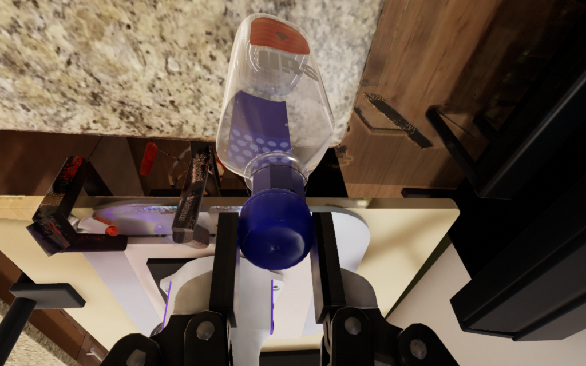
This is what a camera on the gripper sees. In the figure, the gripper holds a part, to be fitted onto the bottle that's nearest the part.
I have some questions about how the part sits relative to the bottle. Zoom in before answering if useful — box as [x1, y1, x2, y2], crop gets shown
[220, 160, 340, 280]
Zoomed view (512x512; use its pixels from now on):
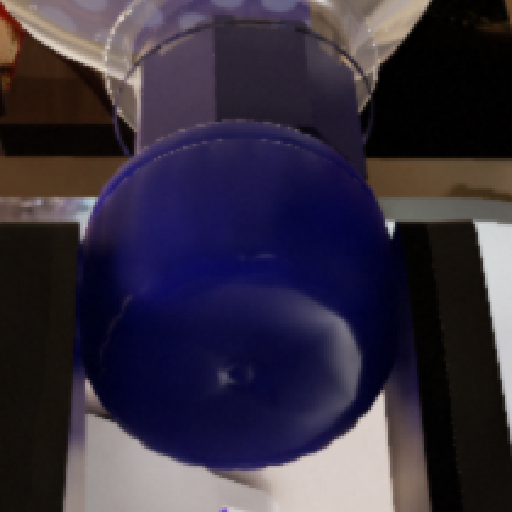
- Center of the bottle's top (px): (248, 201)
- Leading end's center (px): (235, 240)
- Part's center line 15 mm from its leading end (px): (241, 334)
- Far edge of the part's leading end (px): (241, 352)
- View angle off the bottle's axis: 49°
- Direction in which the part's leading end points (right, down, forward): [-0.09, -0.51, 0.86]
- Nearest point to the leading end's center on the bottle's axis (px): (251, 251)
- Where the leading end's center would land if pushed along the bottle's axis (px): (233, 190)

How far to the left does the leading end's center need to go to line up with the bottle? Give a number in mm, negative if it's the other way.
-1.6

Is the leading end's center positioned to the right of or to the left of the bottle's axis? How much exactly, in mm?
1.6 mm left

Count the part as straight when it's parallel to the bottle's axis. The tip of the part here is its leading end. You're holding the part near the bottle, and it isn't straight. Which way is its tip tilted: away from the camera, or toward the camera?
away

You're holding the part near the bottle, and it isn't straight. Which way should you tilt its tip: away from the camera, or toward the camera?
toward

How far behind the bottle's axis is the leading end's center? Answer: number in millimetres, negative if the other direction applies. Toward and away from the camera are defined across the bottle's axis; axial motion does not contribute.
-2.0
